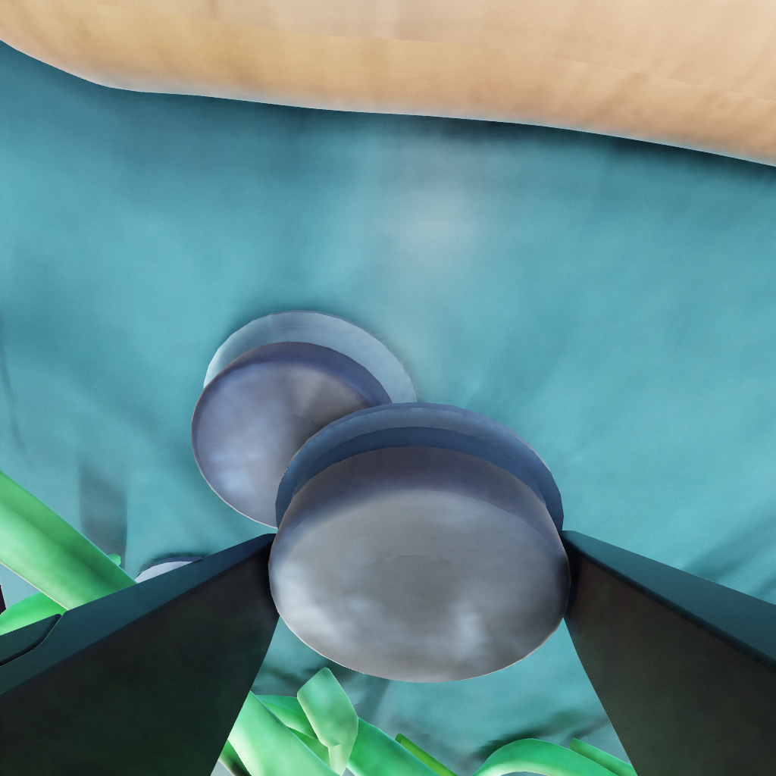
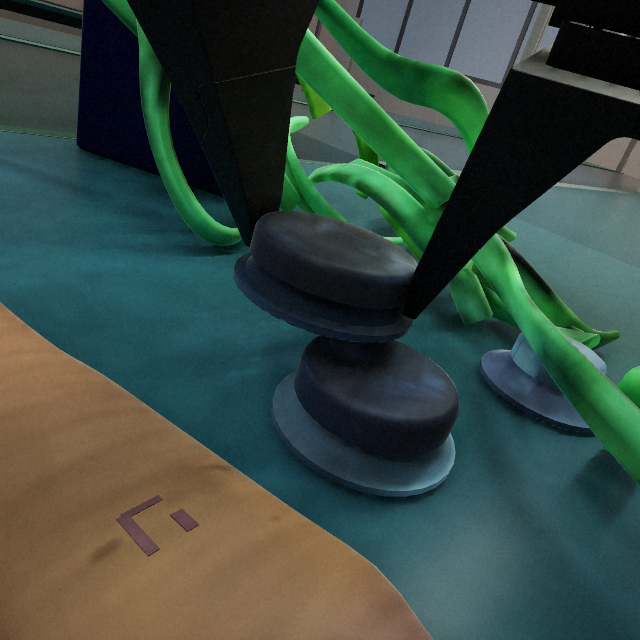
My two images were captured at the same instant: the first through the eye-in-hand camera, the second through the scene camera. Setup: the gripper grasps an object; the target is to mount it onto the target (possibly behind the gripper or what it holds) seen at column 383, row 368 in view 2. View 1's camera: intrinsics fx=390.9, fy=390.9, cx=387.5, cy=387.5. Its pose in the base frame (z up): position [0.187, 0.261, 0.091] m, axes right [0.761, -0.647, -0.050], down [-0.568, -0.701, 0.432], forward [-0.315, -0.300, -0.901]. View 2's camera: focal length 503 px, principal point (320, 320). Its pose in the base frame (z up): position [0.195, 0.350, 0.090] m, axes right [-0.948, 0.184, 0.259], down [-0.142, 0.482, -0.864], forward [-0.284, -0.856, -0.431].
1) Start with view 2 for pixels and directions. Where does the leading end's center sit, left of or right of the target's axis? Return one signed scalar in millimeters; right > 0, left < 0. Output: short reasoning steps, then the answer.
Leading end at (323, 295), target at (383, 368)
Gap along the axis ≈ 8.7 mm
Pushed straight on, it lands at (315, 320)
Its miss has a component of 79.5 px left
Scale that way ≈ 3.37 px/mm
Offset = 79.5 / 3.37 = 23.6 mm
=> -23.6

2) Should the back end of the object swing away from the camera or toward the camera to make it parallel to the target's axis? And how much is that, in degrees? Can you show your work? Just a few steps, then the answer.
If it were straight, the object would be seen about 67° from end-on
It's seen about 68° from end-on
Its back end leans 68 - 67 = 1° away from the camera, so its leading end points toward the camera
=> toward, 1 deg

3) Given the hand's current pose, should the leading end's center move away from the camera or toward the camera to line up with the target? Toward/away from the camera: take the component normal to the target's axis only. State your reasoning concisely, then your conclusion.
View 2: leading end at (323, 295), target at (383, 368)
View 1: leading end at (415, 519), target at (291, 459)
Let g be the gap along the axis, d the offset away from view 2's camera, and s the offset to the right in view 2
s ≈ -23.6 mm
In view 2 it looks 14.0 mm out along the axis: 0.88 g + 0.47 d + 0.04 s = 14.0
In view 1 it looks 27.8 mm across the axis (right is positive): 0.69 d - 0.73 s = 27.8
Solving: g = 8.8 mm, d = 15.3 mm
=> toward
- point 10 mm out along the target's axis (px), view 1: (277, 490)
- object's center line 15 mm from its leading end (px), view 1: (415, 586)
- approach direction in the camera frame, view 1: [0.05, -0.43, 0.90]
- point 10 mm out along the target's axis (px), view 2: (395, 338)
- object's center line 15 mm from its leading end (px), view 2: (337, 250)
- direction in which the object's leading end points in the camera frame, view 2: [-0.29, 0.87, 0.41]
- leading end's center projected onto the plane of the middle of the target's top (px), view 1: (415, 491)

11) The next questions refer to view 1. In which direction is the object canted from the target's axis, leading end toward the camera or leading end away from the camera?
toward
